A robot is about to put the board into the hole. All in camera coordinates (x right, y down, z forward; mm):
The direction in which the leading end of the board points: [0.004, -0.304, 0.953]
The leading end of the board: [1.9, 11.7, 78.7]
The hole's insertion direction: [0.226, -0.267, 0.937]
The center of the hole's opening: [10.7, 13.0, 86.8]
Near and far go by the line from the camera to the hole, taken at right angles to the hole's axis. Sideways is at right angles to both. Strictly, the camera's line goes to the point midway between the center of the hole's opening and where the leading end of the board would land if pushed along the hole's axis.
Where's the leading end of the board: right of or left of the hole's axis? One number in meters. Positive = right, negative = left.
-0.0076
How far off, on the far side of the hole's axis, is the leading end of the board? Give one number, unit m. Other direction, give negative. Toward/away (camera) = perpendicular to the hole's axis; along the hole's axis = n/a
-0.0012
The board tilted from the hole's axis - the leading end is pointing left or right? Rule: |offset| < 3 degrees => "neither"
Left
